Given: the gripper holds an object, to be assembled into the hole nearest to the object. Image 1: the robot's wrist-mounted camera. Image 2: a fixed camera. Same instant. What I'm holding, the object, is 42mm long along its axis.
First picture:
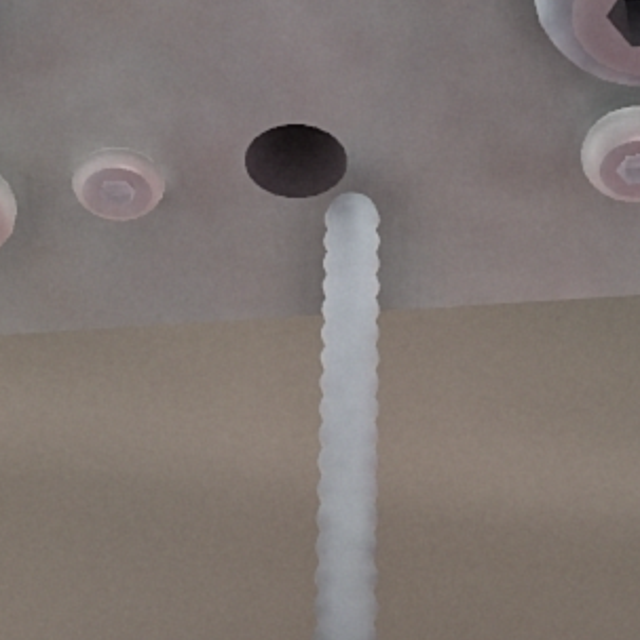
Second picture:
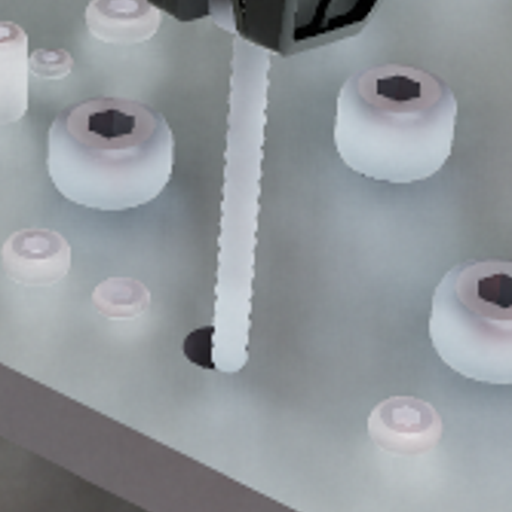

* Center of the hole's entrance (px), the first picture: [296, 161]
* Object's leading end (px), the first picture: [352, 208]
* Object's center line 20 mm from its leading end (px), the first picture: [348, 470]
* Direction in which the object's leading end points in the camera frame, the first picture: [-0.01, -0.63, 0.77]
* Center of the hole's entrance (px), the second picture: [215, 347]
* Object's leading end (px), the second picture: [228, 362]
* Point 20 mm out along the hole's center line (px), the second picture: [226, 174]
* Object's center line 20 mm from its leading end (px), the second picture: [241, 184]
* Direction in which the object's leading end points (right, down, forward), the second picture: [-0.06, 0.82, 0.57]
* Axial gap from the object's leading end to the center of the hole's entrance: 2 mm
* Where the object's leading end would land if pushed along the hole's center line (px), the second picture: [227, 376]
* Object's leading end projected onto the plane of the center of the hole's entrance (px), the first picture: [352, 189]
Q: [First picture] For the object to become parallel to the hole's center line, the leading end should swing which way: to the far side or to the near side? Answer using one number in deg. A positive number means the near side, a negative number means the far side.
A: 1
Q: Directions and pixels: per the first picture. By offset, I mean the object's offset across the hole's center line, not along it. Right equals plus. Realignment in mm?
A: -3 mm
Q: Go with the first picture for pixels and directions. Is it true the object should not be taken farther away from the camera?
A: Yes
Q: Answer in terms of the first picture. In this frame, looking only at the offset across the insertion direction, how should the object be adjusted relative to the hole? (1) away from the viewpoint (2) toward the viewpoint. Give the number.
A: 2
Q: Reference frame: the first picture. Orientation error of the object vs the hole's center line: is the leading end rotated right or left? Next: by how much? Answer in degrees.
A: 0°
